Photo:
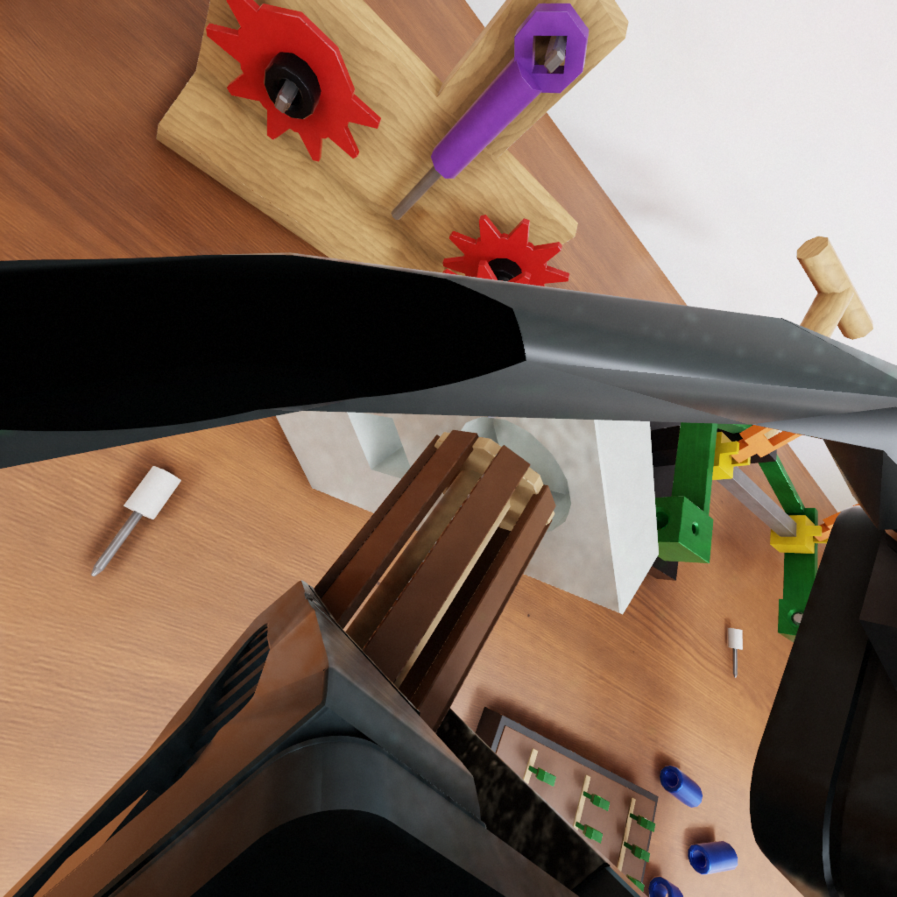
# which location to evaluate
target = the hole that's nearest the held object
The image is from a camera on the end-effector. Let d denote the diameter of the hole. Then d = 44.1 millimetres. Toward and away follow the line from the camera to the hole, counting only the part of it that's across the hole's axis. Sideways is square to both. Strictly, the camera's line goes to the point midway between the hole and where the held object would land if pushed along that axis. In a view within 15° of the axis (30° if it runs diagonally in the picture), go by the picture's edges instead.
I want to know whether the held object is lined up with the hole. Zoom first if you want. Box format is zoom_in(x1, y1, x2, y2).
zoom_in(240, 380, 650, 790)
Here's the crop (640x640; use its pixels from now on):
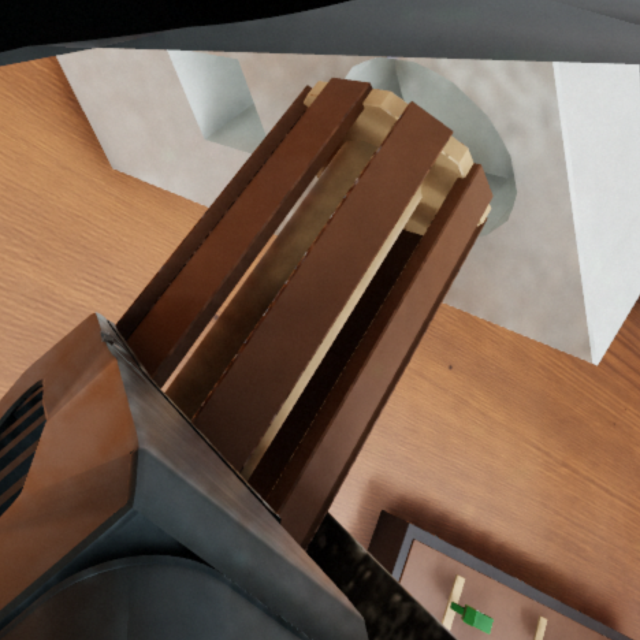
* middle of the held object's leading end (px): x=389, y=158
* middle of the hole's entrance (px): x=419, y=151
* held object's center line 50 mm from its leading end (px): x=240, y=381
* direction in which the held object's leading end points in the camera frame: [0.53, -0.69, 0.49]
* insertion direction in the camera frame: [0.64, -0.52, 0.56]
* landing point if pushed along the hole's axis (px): x=417, y=132
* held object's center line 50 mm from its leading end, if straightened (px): x=202, y=335
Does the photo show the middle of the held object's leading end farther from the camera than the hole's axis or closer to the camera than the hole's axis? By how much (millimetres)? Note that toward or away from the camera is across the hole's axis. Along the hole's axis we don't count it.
closer, 4.1 mm
